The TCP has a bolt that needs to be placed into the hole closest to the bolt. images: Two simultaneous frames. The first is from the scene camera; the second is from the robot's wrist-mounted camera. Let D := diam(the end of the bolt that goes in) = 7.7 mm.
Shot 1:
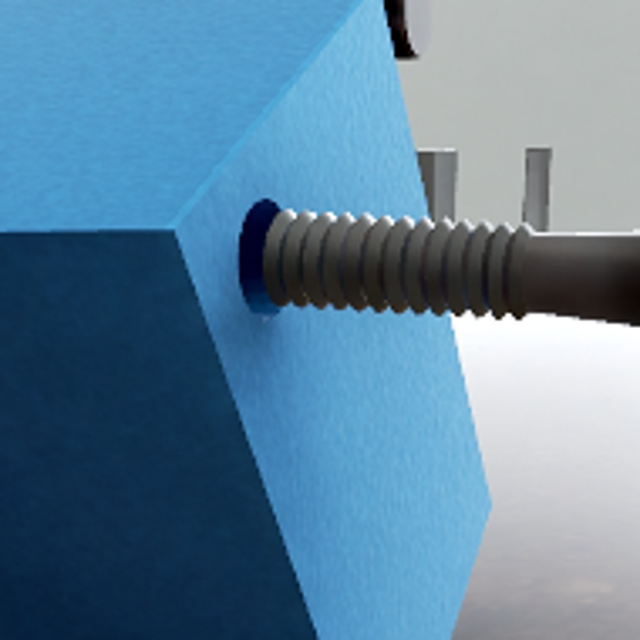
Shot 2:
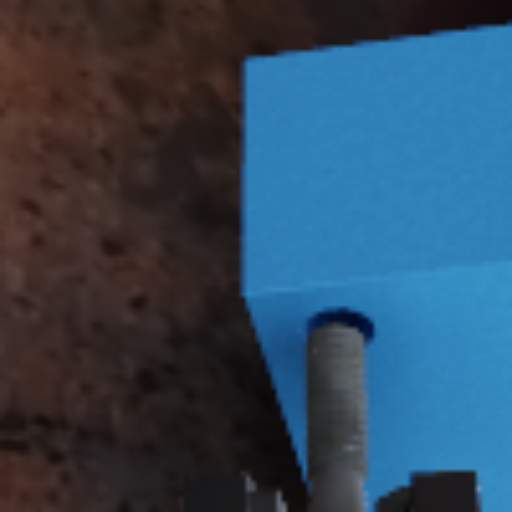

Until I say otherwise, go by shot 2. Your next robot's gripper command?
Tilt the bolt's tail end 3° towards the camera, pivoting on its leading end. Then guide it straight in.
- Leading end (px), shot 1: [285, 258]
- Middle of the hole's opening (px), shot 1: [266, 259]
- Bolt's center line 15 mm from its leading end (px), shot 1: [469, 269]
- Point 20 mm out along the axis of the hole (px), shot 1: [511, 257]
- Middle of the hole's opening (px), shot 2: [338, 332]
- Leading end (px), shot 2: [334, 342]
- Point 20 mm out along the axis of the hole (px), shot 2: [344, 463]
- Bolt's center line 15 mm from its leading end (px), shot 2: [336, 443]
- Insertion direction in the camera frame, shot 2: [-0.05, -0.85, 0.52]
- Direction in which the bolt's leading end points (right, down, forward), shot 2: [-0.02, -0.88, 0.47]
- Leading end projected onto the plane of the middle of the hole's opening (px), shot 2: [334, 330]
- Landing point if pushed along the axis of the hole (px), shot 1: [263, 258]
